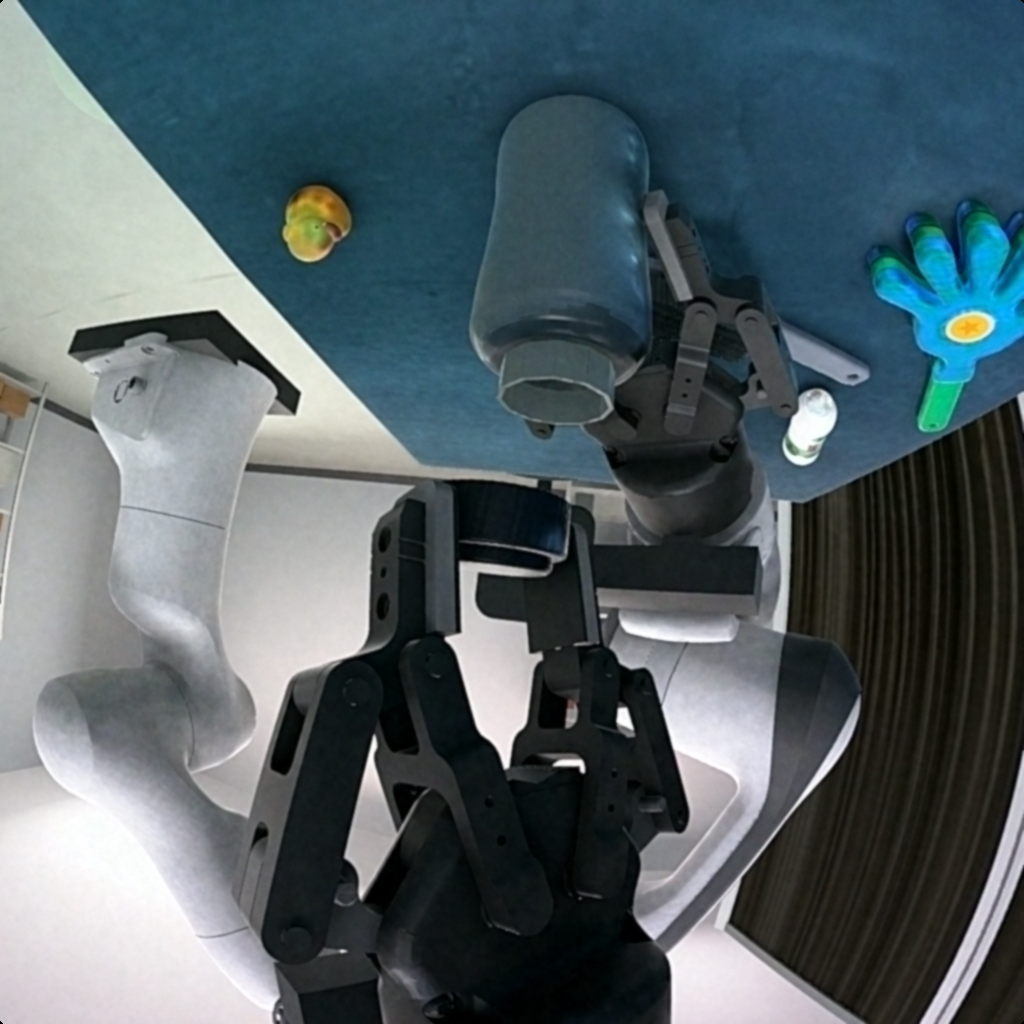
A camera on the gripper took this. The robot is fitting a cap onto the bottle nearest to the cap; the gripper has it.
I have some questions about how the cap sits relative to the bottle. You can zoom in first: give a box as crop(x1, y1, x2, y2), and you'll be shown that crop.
crop(360, 310, 670, 620)
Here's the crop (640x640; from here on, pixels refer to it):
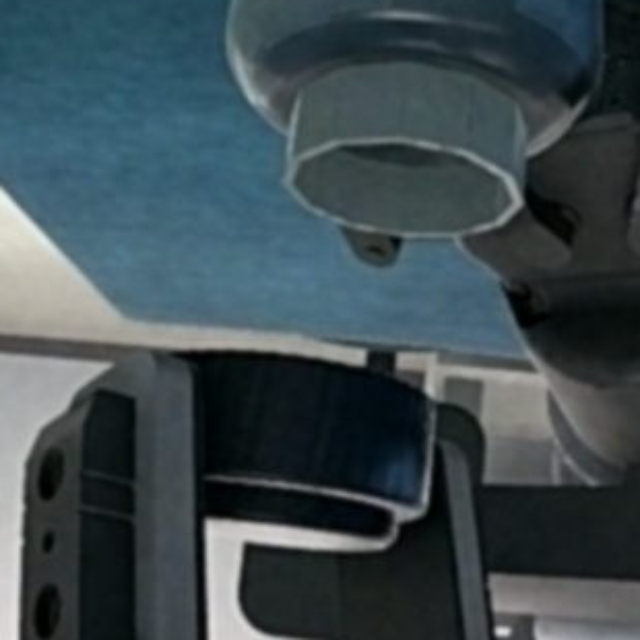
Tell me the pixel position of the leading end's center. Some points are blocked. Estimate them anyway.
(284, 388)
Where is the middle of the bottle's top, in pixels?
(401, 192)
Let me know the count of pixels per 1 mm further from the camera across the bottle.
2.7
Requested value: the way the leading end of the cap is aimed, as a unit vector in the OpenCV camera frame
[0.12, -0.97, 0.20]
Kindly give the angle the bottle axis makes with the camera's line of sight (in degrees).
66 degrees
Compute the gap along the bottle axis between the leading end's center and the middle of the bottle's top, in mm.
32.2 mm
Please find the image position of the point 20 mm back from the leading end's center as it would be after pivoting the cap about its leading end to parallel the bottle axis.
(266, 534)
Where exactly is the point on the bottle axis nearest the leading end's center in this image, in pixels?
(379, 404)
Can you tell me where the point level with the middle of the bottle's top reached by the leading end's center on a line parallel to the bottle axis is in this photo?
(311, 173)
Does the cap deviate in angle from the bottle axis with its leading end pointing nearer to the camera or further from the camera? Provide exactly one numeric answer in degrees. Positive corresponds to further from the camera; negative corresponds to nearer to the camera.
1
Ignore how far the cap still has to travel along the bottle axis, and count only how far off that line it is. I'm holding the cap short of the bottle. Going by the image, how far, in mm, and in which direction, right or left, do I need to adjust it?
13.3 mm, right
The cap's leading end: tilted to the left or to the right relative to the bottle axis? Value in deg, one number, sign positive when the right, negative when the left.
0
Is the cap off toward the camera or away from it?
toward
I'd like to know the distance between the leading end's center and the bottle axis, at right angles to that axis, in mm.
13.7 mm
